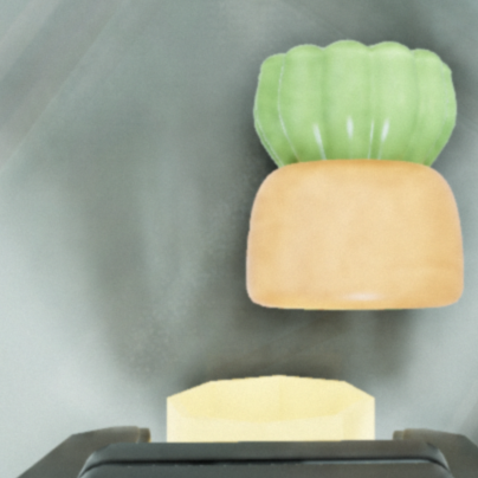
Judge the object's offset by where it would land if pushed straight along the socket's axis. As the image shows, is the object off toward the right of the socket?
No
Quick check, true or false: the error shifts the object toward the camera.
True
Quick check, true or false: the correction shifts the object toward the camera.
False
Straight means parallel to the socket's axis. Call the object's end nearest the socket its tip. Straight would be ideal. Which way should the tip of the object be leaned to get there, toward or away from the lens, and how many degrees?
Away from the lens, 5°
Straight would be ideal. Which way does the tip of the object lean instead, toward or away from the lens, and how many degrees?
Toward the lens, 5°
